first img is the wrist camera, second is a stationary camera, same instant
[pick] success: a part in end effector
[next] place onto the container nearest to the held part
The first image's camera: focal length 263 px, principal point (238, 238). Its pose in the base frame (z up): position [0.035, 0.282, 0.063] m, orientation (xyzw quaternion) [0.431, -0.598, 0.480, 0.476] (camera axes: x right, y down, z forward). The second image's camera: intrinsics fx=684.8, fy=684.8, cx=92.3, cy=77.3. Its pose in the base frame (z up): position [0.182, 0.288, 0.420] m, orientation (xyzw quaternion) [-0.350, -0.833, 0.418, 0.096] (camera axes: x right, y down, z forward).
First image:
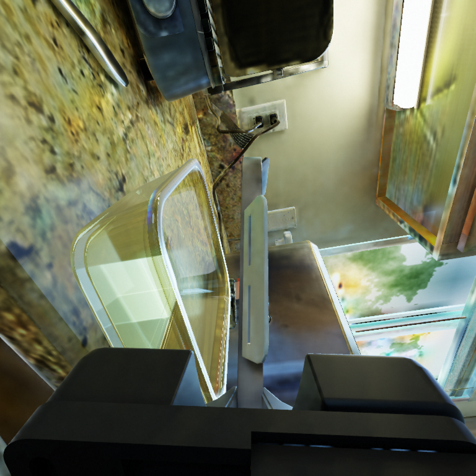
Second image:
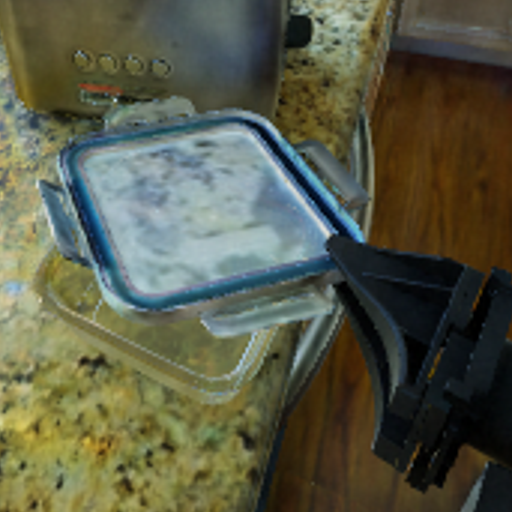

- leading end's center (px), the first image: (243, 291)
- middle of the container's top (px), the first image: (209, 266)
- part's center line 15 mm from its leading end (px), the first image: (261, 292)
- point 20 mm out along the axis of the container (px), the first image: (233, 262)
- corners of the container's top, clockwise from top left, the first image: (199, 152), (231, 285), (224, 431), (143, 210)
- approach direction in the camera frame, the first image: [-0.98, 0.16, 0.09]
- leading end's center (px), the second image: (198, 205)
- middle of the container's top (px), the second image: (176, 250)
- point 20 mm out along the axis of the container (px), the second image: (174, 232)
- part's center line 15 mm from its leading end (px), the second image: (200, 189)
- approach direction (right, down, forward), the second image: [0.13, 0.76, 0.63]
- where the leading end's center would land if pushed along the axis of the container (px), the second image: (199, 227)
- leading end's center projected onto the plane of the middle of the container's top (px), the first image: (215, 295)
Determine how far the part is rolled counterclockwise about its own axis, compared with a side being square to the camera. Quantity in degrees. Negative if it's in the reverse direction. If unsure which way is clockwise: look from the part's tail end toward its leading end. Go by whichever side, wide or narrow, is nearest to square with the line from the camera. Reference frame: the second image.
27
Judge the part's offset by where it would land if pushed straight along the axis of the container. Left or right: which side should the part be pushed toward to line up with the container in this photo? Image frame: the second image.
left
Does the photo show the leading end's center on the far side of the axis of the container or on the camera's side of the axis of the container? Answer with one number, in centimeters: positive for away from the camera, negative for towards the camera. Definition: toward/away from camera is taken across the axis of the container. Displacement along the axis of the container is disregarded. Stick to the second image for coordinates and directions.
1.91
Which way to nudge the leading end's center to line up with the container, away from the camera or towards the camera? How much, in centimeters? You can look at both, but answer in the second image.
1.91 cm towards
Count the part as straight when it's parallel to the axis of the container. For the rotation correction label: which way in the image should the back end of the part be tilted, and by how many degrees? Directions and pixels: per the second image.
Left, 7°
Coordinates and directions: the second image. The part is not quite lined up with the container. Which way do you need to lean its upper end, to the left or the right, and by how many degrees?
To the left, 7°
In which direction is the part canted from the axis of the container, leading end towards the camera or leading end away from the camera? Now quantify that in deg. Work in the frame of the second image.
8° towards
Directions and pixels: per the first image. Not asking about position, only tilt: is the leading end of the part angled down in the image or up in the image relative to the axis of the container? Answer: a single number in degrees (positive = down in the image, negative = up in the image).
-10
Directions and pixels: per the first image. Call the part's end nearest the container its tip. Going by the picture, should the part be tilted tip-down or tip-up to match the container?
tip-down
